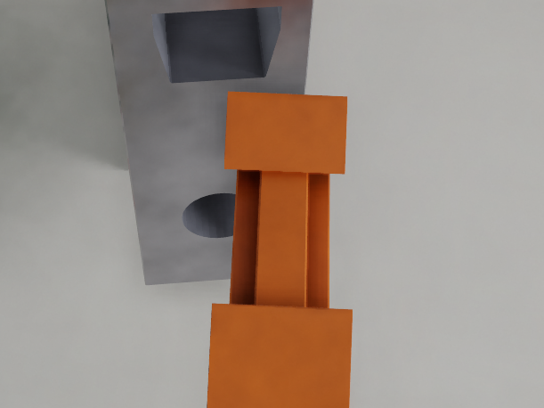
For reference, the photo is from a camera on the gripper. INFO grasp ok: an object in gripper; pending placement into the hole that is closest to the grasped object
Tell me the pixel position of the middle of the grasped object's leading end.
(285, 123)

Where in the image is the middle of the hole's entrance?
(217, 46)

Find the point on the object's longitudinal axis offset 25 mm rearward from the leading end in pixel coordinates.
(281, 243)

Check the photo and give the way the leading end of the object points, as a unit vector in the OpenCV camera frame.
[0.04, -0.88, 0.47]

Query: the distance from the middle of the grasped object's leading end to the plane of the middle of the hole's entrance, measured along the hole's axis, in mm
12.6

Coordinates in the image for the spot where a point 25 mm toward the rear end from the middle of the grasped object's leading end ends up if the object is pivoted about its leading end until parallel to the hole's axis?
(303, 243)

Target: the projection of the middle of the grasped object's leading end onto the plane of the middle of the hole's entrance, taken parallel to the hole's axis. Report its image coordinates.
(277, 68)

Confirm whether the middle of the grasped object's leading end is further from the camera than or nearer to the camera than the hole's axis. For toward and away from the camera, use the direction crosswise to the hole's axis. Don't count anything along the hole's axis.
Further

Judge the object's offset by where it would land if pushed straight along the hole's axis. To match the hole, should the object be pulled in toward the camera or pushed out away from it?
Pulled in

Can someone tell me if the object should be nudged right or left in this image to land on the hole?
It should be nudged left.

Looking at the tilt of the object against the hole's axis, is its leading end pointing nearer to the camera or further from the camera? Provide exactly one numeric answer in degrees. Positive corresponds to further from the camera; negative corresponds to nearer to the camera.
+1

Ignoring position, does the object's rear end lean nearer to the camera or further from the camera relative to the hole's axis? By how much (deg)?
1 deg nearer

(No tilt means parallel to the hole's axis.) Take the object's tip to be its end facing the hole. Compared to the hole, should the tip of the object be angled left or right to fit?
Left.

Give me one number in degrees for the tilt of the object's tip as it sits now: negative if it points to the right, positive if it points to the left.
-8°
